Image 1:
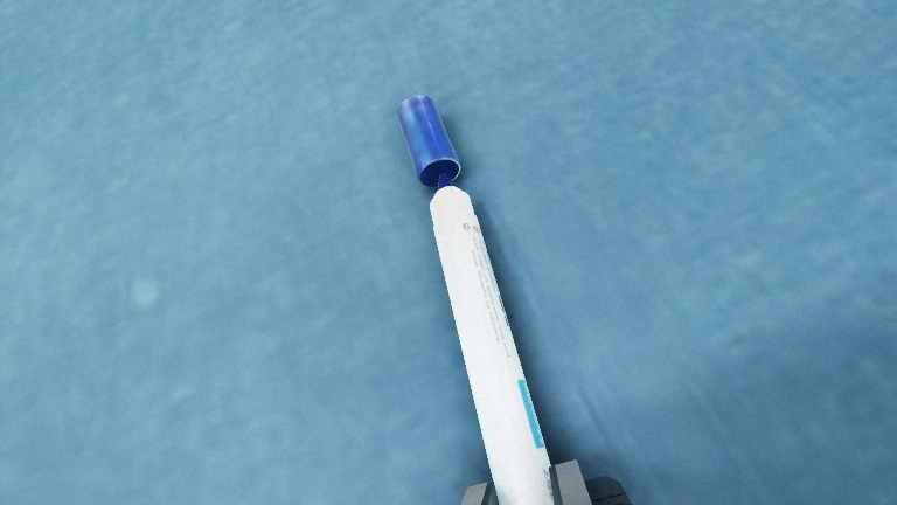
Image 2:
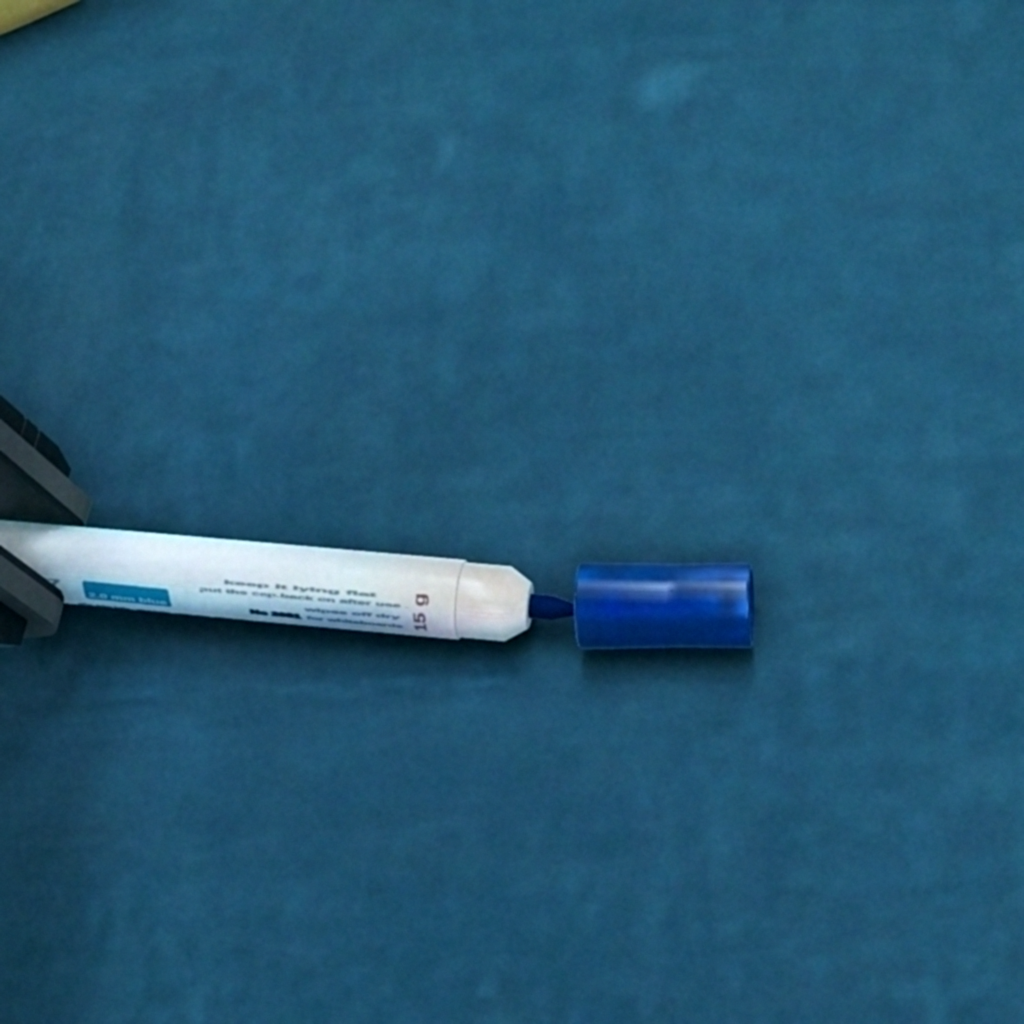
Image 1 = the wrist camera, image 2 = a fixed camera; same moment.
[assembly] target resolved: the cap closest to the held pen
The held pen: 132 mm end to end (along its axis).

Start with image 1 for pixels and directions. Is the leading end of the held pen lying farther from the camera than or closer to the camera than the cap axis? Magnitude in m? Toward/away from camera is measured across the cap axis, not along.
0.0000 m
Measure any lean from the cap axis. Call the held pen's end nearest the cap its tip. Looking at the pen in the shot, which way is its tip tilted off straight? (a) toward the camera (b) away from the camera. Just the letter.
b
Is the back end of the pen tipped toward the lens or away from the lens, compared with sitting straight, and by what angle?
Toward the lens, 3°
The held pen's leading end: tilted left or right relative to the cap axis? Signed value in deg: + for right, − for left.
4
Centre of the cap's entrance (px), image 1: [439, 173]
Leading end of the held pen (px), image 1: [442, 175]
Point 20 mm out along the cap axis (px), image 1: [457, 222]
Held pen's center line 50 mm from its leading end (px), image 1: [478, 311]
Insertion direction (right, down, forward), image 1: [-0.29, -0.85, 0.44]
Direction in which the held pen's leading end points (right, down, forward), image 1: [-0.21, -0.85, 0.49]
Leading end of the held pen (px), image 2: [575, 609]
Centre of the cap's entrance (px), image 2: [580, 605]
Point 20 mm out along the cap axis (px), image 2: [468, 606]
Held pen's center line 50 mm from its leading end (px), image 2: [298, 585]
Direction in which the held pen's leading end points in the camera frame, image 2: [0.98, 0.08, -0.15]
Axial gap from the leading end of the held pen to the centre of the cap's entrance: 0.0009 m
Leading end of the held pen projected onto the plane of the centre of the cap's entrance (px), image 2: [580, 609]
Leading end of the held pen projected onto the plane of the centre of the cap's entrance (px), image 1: [441, 173]
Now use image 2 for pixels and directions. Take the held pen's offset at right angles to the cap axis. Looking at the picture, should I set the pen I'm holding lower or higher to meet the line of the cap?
higher
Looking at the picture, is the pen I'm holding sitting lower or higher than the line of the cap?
lower
